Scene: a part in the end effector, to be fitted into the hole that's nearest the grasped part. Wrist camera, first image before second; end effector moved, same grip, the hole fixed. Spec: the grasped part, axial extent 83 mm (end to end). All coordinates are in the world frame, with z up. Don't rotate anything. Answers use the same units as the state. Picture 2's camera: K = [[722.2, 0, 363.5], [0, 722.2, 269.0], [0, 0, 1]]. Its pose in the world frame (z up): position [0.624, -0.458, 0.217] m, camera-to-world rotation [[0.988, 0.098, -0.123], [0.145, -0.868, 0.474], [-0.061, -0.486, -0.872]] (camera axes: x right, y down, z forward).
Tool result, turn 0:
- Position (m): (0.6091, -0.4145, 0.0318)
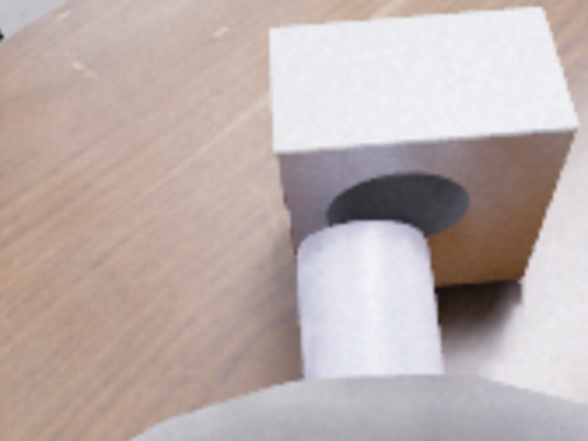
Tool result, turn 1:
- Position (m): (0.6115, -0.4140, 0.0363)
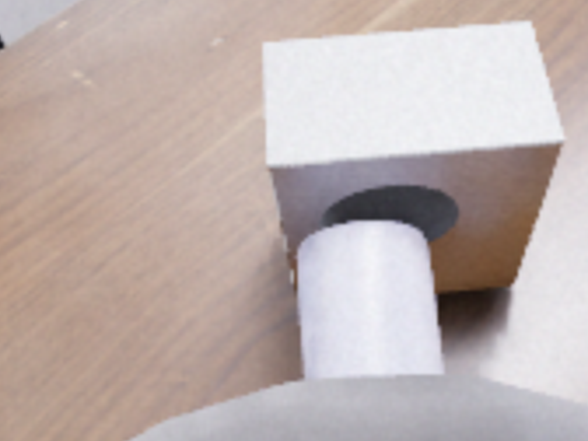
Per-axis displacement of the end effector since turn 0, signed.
(0.0024, 0.0005, 0.0045)
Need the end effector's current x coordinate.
0.6115 m
